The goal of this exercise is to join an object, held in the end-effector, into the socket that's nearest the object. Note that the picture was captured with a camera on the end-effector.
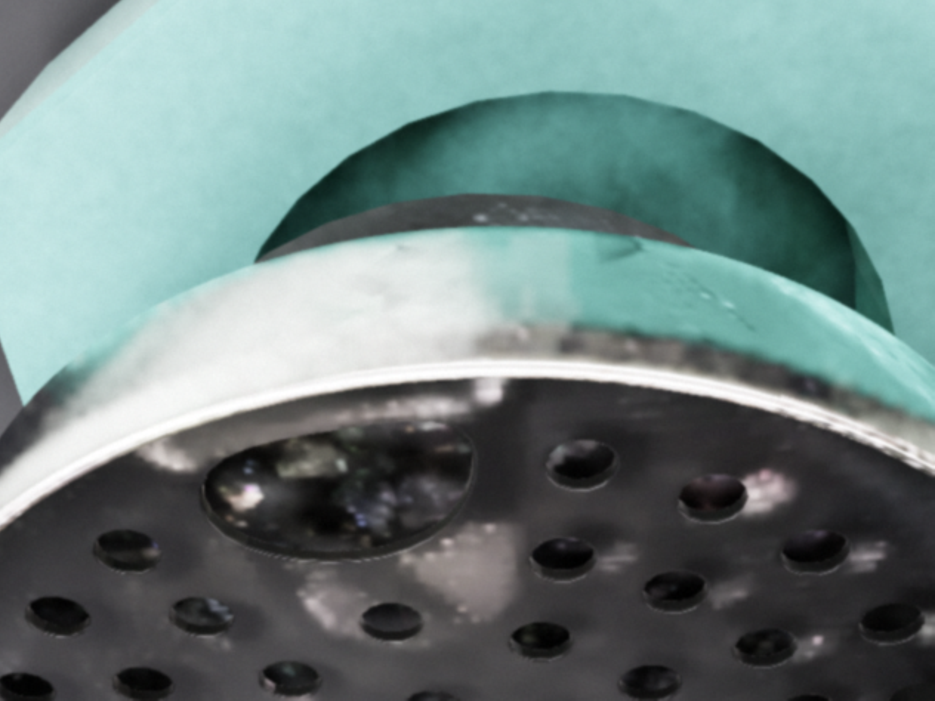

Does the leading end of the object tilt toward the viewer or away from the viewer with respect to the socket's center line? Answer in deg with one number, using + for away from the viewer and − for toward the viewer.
-9
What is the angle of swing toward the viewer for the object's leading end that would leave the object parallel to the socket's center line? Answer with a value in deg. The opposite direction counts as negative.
-9
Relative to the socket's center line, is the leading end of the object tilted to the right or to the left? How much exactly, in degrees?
0 deg
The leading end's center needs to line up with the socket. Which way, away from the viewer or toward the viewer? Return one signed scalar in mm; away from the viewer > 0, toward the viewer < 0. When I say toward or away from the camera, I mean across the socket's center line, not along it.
-0.3
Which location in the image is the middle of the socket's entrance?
(553, 400)
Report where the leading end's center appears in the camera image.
(479, 454)
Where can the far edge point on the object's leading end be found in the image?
(494, 653)
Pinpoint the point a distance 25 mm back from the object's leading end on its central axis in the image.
(484, 673)
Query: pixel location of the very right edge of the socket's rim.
(895, 386)
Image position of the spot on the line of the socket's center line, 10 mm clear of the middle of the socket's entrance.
(559, 458)
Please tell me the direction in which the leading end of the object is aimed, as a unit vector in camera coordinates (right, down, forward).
[0.05, -0.61, 0.79]
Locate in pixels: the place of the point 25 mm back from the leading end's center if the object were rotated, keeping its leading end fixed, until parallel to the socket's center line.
(481, 639)
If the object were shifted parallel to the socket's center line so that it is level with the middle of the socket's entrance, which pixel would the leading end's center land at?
(479, 405)
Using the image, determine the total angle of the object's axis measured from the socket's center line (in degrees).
9 deg
